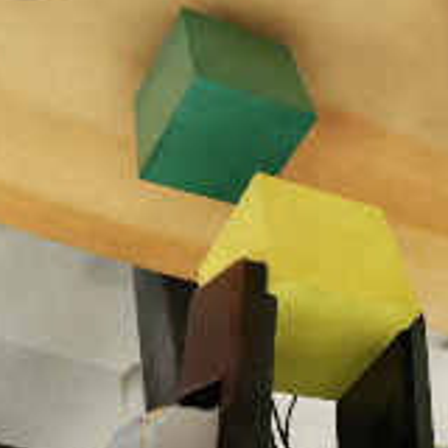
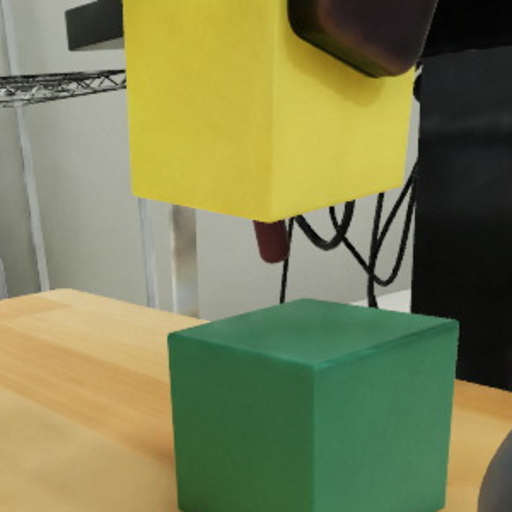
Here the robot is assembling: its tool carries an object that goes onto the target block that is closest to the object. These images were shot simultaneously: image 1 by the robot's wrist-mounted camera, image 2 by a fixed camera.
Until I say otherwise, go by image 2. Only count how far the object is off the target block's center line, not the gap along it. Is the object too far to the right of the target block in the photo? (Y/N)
N
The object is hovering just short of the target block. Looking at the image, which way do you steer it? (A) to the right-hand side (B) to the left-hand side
A
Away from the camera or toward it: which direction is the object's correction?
Toward the camera.
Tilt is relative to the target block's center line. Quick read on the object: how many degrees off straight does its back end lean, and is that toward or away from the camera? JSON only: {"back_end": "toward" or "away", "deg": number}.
{"back_end": "toward", "deg": 6}
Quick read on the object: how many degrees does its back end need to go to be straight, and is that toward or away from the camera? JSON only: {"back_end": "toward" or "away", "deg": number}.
{"back_end": "away", "deg": 6}
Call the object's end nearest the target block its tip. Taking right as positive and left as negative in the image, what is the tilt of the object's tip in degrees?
-3°
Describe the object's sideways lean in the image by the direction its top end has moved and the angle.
Right, 3°
